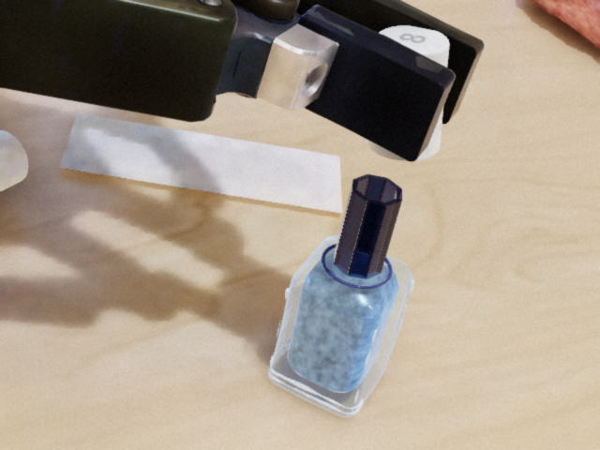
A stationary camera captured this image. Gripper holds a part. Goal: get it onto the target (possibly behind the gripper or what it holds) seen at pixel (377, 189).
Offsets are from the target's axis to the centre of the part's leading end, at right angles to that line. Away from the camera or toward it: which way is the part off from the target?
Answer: toward
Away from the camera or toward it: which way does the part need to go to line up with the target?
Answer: away
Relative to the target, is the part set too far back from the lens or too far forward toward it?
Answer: Too far forward toward the lens, 1.2 mm.
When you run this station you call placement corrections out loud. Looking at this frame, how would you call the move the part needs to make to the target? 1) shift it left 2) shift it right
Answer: 1
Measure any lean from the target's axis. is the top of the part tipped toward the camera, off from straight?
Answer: no
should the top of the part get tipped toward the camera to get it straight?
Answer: yes
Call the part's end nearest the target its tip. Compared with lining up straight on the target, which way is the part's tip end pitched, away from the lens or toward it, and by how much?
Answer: Toward the lens, 3°
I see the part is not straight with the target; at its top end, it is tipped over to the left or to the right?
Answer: It is tipped to the left.
